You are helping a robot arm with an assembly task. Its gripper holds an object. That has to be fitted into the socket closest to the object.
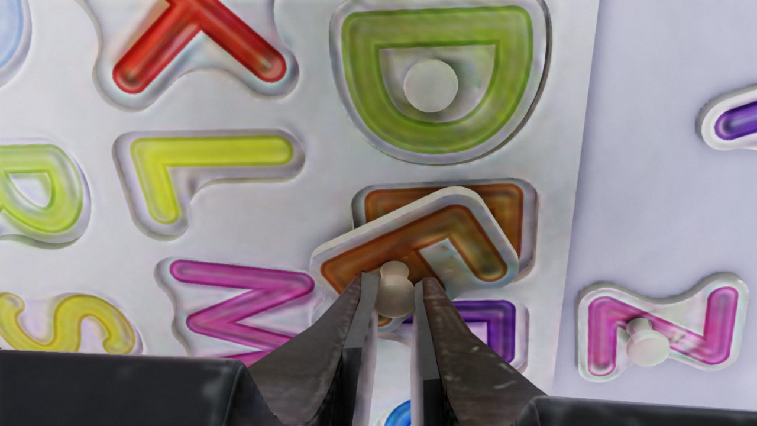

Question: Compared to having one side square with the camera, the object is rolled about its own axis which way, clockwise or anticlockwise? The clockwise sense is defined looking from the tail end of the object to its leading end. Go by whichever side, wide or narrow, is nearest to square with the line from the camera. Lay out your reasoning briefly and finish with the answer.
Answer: Across its leading end, its midline runs from (336, 294) to (499, 225)
Square to the camera, that would run from (319, 259) to (508, 263)
So it's rolled about 31° anticlockwise
Final answer: anticlockwise
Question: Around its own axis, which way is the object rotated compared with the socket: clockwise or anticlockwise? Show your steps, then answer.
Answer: Across its leading end, its midline runs from (336, 294) to (499, 225)
Matched to the socket, that would run from (320, 265) to (509, 258)
So it's rolled about 27° anticlockwise
Final answer: anticlockwise
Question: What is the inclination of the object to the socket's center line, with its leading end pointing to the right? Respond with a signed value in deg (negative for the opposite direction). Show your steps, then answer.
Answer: Leading end at (413, 261)
10 mm back along its center line: (413, 291)
If it were straight, that would be at (413, 288)
The difference has a component of 0.6 px to the left
At about 4.45 px/mm, that's 0.6 / 4.45 = 0.1 mm
Its tail end leans asin(0.1 / 10) = 1° that way, so its leading end points to the right
Final answer: 1
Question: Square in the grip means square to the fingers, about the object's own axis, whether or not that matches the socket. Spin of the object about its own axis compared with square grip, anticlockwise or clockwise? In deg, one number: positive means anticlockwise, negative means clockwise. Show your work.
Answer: Across its leading end, its midline runs from (336, 294) to (499, 225)
Square in the fingers, that would run from (319, 256) to (508, 267)
So it's rolled about 34° anticlockwise
Final answer: 34
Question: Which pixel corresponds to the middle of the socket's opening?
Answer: (444, 236)
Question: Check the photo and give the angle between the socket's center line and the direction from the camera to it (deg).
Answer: 34 degrees
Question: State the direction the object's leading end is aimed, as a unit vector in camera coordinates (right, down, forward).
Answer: [0.05, -0.62, 0.79]
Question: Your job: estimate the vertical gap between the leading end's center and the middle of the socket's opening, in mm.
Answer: 10.8 mm
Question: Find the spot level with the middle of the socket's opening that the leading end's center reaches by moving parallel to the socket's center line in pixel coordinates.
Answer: (413, 236)
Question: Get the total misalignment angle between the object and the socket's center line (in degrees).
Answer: 6 degrees
